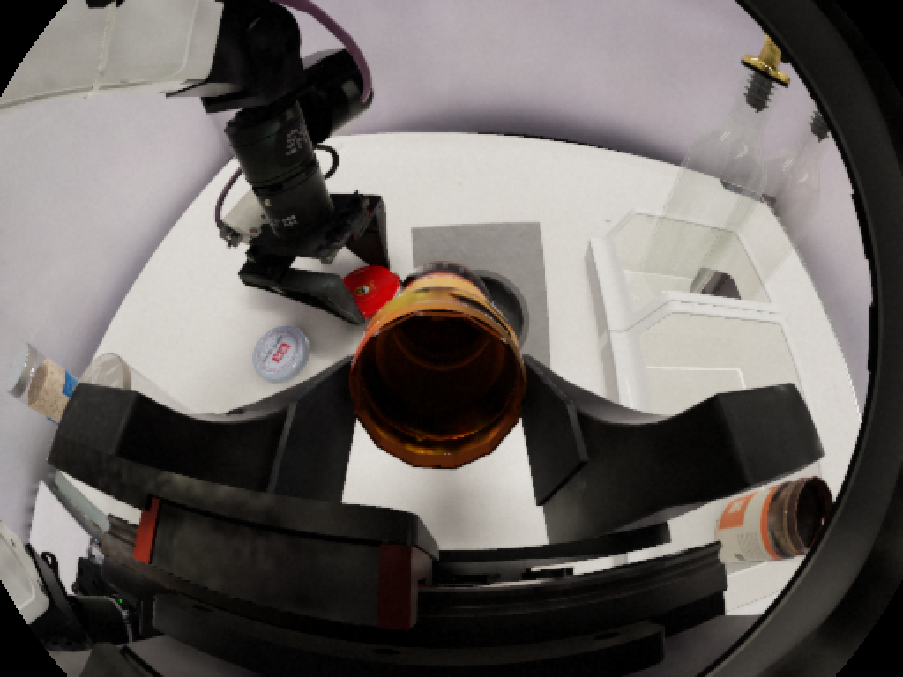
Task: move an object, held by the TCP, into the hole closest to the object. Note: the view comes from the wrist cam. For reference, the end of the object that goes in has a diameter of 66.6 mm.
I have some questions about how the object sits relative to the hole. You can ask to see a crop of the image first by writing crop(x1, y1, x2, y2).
crop(300, 110, 600, 410)
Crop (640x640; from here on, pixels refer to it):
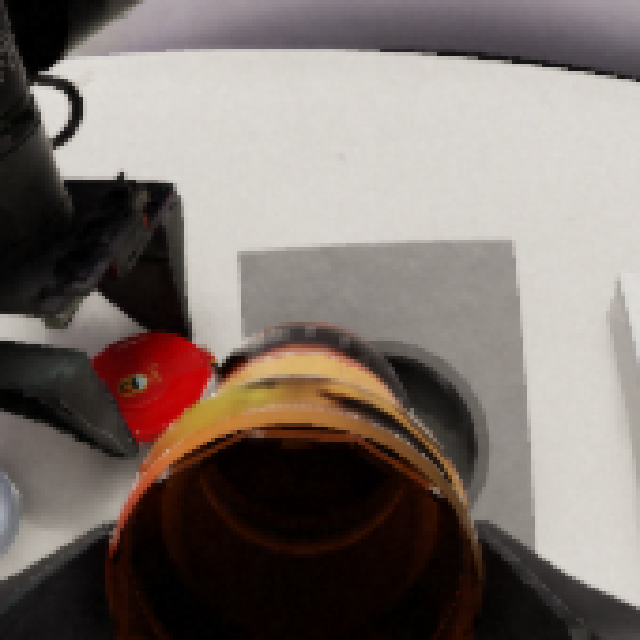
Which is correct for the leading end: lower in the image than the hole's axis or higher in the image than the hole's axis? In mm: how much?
higher, 10 mm
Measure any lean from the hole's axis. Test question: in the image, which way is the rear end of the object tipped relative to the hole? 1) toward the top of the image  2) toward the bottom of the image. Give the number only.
2
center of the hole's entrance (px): (382, 449)
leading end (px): (305, 419)
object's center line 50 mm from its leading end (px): (302, 461)
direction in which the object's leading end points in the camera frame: [-0.01, -0.31, 0.95]
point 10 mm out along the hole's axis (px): (384, 449)
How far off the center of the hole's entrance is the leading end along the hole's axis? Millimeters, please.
Unclear when looking along the axis: probably 12 to 40 mm. A side view would settle it.
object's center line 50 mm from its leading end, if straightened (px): (301, 411)
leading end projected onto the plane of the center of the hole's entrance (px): (306, 421)
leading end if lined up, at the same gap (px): (386, 449)
